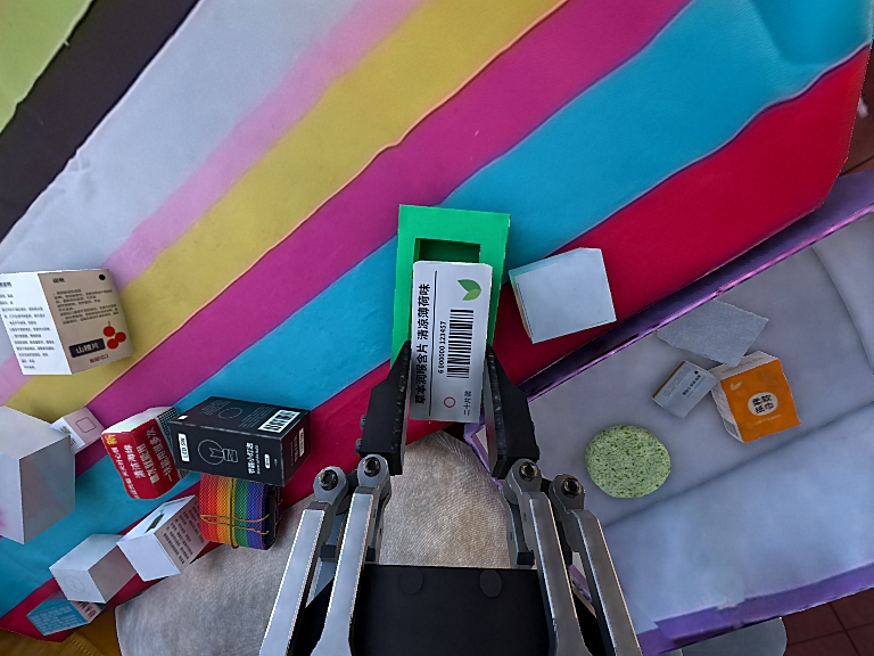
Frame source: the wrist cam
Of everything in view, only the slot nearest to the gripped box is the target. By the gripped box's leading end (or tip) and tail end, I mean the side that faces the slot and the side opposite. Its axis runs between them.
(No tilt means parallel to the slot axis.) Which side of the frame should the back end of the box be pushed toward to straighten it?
Left

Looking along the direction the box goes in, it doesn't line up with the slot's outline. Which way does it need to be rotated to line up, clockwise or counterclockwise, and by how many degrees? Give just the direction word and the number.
clockwise 3

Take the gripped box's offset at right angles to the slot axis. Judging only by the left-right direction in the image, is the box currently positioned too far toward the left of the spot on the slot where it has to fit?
No

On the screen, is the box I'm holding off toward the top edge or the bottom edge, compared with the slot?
bottom

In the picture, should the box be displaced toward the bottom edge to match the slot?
No

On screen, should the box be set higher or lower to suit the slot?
higher
